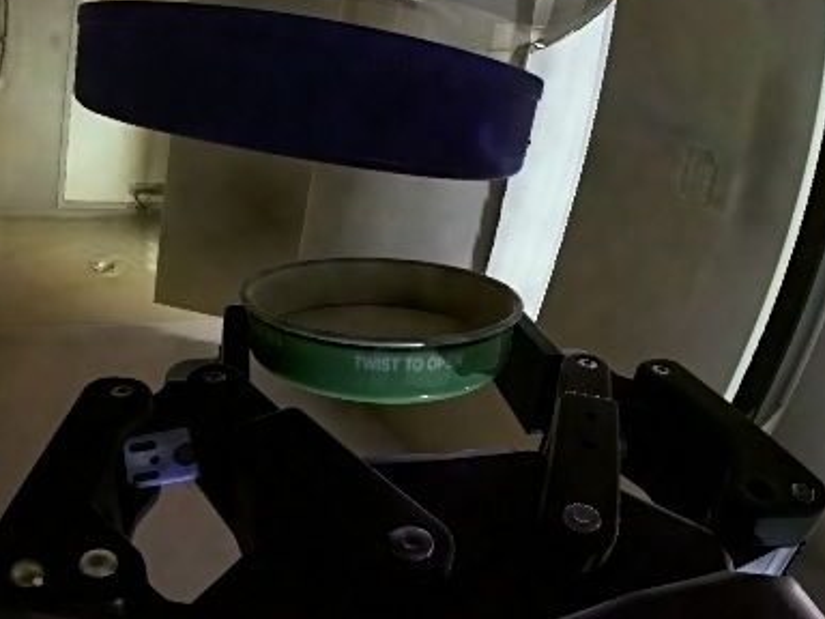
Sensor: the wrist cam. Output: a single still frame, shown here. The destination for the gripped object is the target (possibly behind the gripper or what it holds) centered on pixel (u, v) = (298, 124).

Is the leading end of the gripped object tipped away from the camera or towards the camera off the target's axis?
away
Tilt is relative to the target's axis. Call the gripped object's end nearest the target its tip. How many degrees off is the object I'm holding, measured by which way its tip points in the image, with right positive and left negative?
-10°
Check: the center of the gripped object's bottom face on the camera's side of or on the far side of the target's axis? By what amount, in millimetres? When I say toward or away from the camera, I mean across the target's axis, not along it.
Hard to tell from this view: probably between 14 mm to the camera's side and 3 mm to the far side. I'd look again from closer, or from another side.
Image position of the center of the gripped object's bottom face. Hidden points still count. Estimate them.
(382, 288)
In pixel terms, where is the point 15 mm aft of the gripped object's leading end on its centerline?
(378, 341)
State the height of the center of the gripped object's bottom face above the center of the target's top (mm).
37 mm
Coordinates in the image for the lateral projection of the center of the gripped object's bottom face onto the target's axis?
(276, 257)
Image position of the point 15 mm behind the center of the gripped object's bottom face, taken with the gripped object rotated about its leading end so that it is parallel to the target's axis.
(369, 338)
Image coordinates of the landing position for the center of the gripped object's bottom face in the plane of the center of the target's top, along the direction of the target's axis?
(413, 149)
